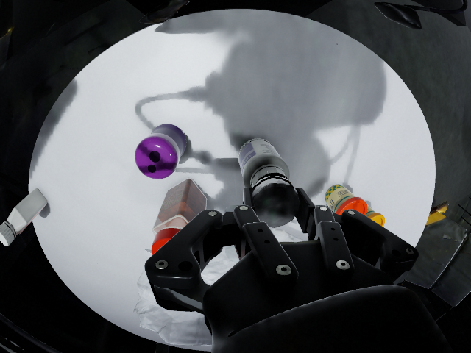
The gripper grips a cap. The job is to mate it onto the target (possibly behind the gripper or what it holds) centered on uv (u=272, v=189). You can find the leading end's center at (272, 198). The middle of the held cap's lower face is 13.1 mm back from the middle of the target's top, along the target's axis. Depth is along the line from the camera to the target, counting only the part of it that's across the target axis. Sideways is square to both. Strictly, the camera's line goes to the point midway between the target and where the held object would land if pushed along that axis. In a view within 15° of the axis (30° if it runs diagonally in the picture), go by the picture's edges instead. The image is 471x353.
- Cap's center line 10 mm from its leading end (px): (275, 203)
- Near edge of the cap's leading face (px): (263, 177)
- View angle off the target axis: 34°
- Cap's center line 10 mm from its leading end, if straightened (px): (275, 205)
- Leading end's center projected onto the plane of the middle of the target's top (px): (269, 190)
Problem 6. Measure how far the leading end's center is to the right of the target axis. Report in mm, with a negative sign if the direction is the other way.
-3
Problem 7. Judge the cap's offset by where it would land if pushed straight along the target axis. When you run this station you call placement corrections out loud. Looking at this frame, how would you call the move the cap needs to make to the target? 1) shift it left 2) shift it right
2
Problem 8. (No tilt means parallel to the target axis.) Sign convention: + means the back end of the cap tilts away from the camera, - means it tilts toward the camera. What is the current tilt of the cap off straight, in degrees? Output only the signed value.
-11
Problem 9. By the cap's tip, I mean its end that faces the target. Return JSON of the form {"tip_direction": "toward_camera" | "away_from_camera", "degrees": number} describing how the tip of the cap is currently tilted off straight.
{"tip_direction": "away_from_camera", "degrees": 11}
